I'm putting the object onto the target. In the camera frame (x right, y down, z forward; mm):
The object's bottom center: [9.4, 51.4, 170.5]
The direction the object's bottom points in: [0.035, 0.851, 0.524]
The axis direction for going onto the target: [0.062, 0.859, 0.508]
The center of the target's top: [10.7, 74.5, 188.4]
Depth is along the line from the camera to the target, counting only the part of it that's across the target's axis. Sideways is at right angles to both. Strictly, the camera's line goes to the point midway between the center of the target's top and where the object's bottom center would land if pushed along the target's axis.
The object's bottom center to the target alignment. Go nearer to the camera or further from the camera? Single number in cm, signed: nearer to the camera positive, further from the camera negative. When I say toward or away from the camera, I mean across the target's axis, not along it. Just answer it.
-0.37
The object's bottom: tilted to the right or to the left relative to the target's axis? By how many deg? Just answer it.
2° left
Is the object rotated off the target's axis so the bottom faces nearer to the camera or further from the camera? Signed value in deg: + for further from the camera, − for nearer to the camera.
1
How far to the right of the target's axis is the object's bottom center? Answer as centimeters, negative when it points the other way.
0.05
